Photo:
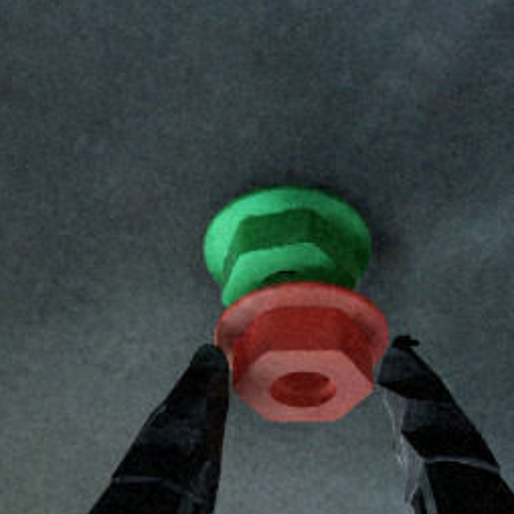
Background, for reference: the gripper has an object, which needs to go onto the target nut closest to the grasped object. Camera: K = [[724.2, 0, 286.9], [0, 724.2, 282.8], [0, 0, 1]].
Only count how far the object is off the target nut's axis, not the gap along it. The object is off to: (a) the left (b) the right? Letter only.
b
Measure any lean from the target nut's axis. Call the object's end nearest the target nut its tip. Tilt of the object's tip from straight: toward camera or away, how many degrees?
Toward, 3°
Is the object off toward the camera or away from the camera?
away from the camera
